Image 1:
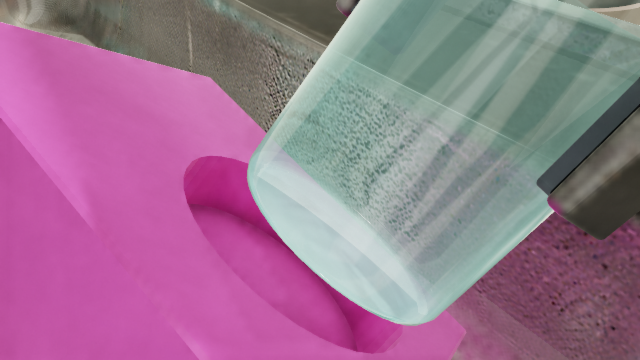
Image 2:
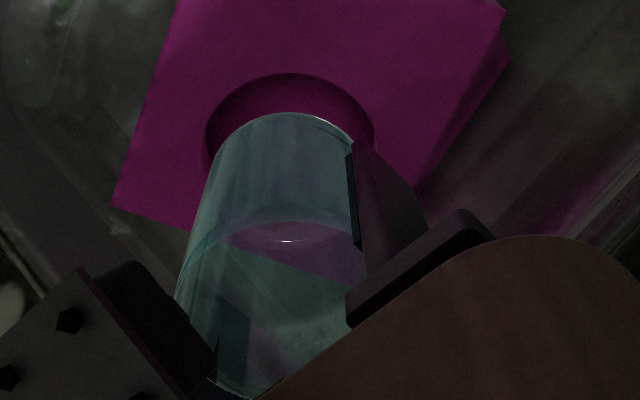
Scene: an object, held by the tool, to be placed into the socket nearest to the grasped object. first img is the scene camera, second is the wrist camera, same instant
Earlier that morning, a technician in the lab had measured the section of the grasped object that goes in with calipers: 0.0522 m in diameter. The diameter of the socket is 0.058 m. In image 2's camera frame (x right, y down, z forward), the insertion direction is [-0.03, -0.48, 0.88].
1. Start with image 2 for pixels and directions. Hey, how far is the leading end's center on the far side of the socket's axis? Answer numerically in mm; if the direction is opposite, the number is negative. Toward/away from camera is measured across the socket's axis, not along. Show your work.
Image 2: leading end at (289, 181), socket at (290, 157)
Image 1: leading end at (338, 238), socket at (299, 244)
Let g be the gap along the axis, d the offset away from image 2's camera, and s the offset to the right in image 2
s ≈ -0.1 mm
In image 2 it looks 7.9 mm out along the axis: 0.43 g + 0.9 d = 7.9
In image 1 it looks 6.3 mm out along the axis: 0.93 g + 0.05 d + 0.37 s = 6.3
Solving: g = 6.5 mm, d = 5.7 mm
Answer: 5.7
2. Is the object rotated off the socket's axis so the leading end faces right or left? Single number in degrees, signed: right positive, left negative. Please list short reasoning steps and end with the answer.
Leading end at (289, 181)
50 mm back along its center line: (290, 269)
If it were straight, that would be at (288, 268)
The difference has a component of 2.0 px right
At about 3.77 px/mm, that's 2.0 / 3.77 = 0.5 mm
Its rear end leans asin(0.5 / 50) = 1° that way, so its leading end points left
Answer: -1
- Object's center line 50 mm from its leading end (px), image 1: (502, 52)
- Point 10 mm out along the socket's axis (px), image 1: (328, 211)
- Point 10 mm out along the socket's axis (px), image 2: (289, 171)
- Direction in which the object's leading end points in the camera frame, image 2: [-0.04, -0.49, 0.87]
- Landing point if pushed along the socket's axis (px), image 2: (289, 172)
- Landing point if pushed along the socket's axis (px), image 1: (319, 260)
